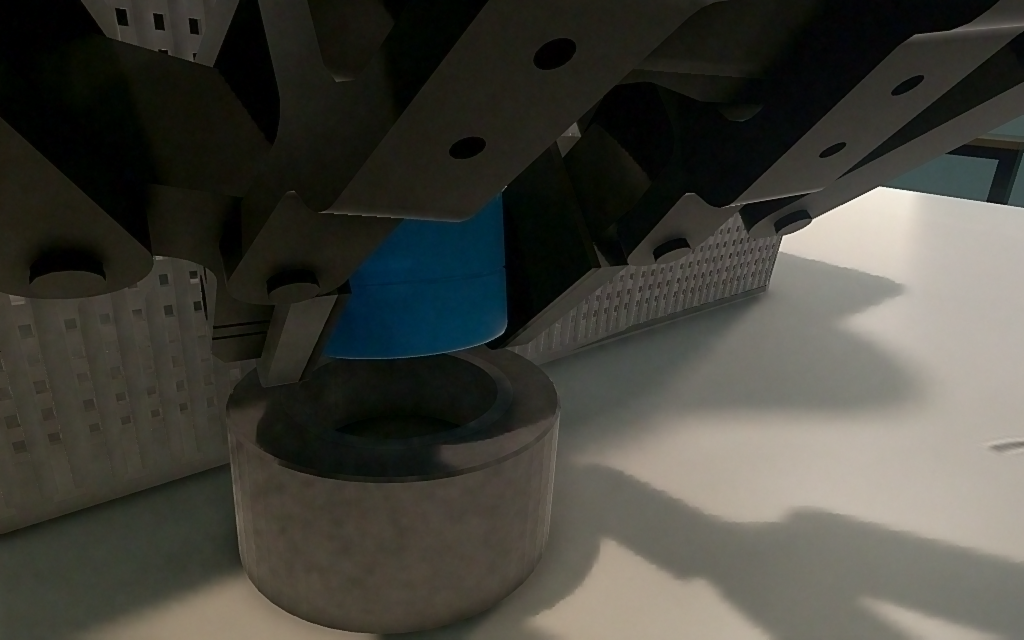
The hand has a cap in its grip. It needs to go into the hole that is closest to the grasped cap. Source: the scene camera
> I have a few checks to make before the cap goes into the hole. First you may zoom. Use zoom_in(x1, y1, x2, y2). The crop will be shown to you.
zoom_in(140, 160, 570, 590)
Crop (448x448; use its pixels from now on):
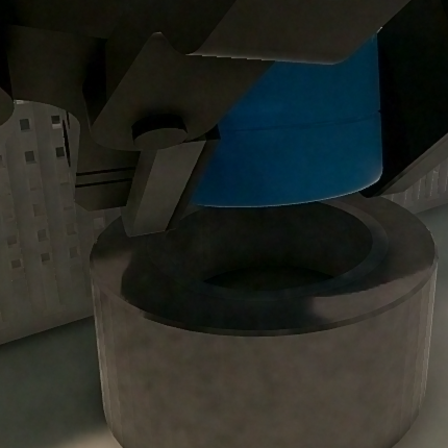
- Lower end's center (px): (282, 186)
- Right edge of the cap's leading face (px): (384, 176)
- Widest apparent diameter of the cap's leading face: 209 px
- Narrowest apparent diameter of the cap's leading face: 39 px
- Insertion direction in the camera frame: [-0.06, 0.94, 0.34]
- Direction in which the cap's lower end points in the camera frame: [0.06, 0.98, 0.17]
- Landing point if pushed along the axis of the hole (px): (281, 245)
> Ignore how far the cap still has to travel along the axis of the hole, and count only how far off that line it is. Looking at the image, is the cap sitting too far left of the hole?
No
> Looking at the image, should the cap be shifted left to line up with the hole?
Yes
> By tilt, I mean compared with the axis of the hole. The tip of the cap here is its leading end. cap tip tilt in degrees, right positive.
5
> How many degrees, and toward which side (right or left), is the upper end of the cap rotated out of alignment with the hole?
5° to the left
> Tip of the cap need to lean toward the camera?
No
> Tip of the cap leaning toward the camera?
Yes
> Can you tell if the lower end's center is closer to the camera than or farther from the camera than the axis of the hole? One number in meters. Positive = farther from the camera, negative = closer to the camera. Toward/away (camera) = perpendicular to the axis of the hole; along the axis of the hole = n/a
-0.0030
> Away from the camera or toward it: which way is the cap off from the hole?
toward
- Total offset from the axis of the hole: 0.0035 m
